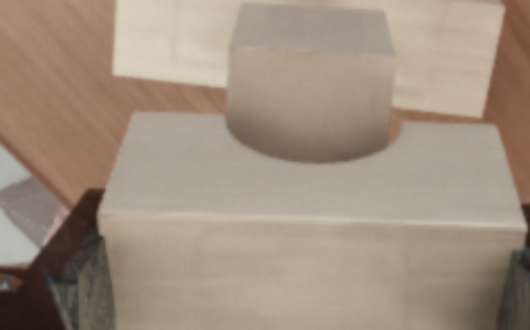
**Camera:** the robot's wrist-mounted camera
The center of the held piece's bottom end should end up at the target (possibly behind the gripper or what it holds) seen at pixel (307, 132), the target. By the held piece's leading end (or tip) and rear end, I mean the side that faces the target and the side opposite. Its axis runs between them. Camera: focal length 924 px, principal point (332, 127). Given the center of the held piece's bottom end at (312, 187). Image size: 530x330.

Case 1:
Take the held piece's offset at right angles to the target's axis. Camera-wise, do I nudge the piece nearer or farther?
nearer
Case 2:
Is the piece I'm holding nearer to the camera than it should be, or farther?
It's farther than it should be.
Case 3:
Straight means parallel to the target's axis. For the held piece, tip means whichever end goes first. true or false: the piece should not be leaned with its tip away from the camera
false
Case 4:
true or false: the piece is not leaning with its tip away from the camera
true
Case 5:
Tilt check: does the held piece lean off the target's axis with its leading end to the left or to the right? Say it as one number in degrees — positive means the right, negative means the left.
0
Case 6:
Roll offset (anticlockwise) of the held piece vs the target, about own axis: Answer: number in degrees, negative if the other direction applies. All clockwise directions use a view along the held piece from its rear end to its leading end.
1
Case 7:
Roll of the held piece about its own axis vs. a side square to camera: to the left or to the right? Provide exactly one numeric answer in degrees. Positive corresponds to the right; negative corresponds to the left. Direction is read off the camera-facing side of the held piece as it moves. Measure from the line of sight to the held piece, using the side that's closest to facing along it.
1
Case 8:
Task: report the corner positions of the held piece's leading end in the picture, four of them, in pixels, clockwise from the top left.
(131, 109), (497, 122), (476, 257), (143, 246)
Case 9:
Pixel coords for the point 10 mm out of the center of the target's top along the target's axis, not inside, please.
(307, 155)
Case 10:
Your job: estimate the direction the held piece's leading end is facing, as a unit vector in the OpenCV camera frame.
[0.00, -0.53, 0.85]
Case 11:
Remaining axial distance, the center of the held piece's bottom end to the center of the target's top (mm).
5 mm
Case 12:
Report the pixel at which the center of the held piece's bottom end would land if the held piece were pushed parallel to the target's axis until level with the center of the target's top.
(312, 174)
